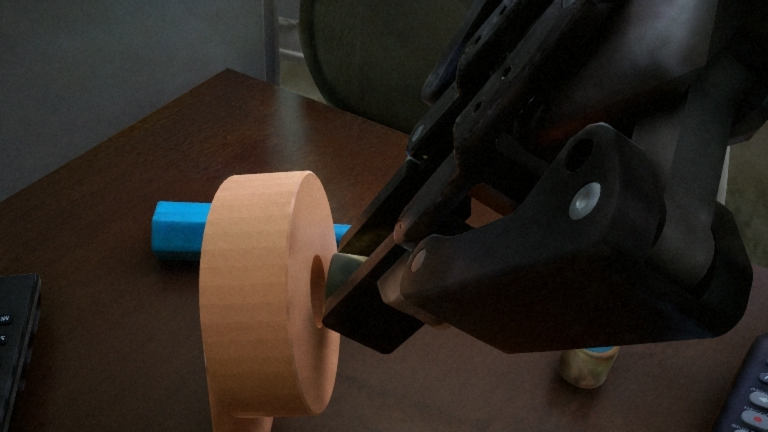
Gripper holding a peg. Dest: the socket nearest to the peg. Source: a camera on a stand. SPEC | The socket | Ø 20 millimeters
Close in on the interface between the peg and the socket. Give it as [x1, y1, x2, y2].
[250, 200, 420, 370]
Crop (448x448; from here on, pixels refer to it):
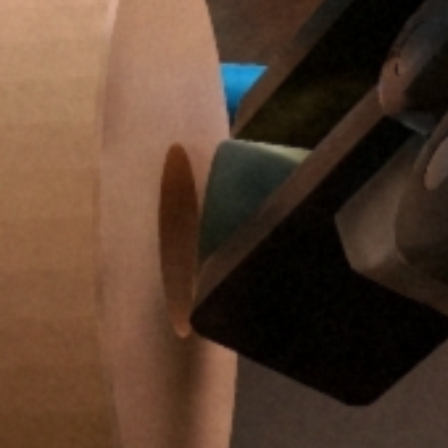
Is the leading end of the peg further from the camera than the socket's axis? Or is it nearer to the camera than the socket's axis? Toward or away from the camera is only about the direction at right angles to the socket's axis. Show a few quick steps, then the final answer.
Leading end at (206, 224), socket at (180, 239)
Gap along the axis ≈ 2.2 mm
Pushed straight in, it lands at (186, 225)
Its miss has a component of 6.0 px further from the camera
Scale that way ≈ 2.03 px/mm
Offset = 6.0 / 2.03 = 3.0 mm
Final answer: Further
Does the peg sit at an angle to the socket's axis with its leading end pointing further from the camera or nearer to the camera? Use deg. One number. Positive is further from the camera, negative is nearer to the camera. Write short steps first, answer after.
If it were straight, the peg would be seen about 79° from end-on
It's seen about 85° from end-on
Its rear end leans 85 - 79 = 6° further from the camera, so its leading end points nearer to the camera
Final answer: -6
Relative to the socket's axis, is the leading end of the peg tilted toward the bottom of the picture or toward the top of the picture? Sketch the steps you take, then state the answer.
Leading end at (206, 224)
10 mm back along its center line: (300, 237)
If it were straight, that would be at (300, 220)
The difference has a component of 17.4 px toward the bottom of the picture
At about 9.58 px/mm, that's 17.4 / 9.58 = 1.8 mm
Its rear end leans asin(1.8 / 10) = 10° that way, so its leading end points toward the top of the picture
Final answer: Up
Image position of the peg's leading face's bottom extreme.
(194, 312)
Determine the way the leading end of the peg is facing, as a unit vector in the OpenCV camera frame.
[-0.99, -0.14, 0.03]
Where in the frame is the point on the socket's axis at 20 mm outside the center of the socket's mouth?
(372, 230)
